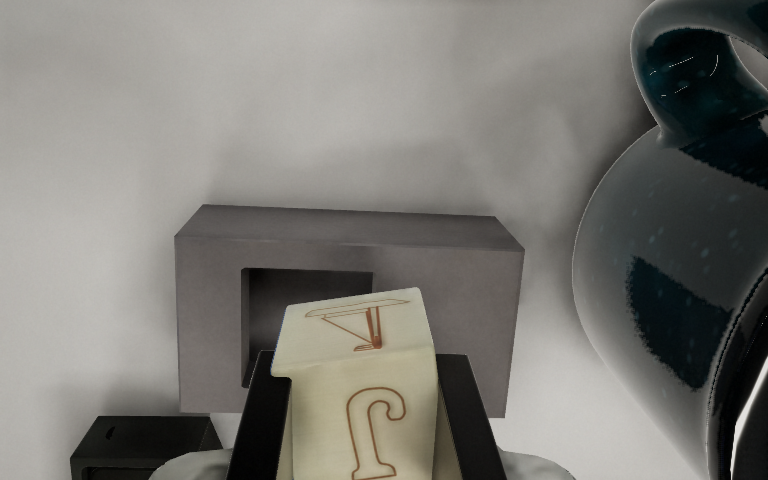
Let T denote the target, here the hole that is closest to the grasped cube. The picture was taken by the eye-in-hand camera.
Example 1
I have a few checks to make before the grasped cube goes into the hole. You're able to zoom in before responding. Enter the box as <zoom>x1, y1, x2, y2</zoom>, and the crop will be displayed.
<zoom>150, 80, 550, 480</zoom>
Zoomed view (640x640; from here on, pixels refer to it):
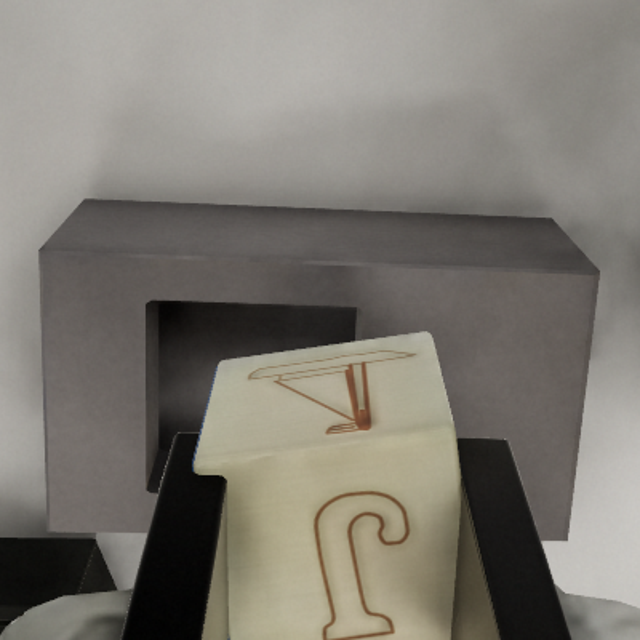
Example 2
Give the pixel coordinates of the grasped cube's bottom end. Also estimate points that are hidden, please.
x=339, y=439
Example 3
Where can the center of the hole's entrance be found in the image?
x=252, y=402
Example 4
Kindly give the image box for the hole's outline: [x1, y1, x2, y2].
[145, 299, 362, 497]
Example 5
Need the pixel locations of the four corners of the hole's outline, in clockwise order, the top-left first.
x=145, y=299, x=362, y=307, x=352, y=497, x=145, y=493
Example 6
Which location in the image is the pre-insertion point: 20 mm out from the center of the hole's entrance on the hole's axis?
x=244, y=462
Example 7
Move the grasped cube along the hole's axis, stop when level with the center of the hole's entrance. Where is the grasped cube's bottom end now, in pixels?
x=336, y=398
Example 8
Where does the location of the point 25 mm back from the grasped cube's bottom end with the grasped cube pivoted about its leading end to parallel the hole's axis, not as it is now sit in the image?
x=345, y=532
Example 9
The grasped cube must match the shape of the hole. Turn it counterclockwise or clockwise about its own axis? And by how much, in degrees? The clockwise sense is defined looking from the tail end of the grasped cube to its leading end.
clockwise, 11.0°
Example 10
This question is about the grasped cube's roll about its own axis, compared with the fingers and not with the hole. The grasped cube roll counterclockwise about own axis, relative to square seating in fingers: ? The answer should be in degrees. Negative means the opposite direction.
10.4
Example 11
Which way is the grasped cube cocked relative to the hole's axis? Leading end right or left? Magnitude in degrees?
right, 1.0°
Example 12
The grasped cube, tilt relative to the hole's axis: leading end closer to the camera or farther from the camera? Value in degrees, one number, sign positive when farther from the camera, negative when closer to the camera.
-1.4
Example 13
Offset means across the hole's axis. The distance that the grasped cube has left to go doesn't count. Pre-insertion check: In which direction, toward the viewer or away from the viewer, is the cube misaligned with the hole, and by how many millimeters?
Toward the viewer, 1 mm
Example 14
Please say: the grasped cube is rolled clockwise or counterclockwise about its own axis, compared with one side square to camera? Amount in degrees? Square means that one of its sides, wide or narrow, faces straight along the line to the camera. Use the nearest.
counterclockwise, 7.3°
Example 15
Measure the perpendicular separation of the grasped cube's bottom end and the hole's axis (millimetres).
13 mm
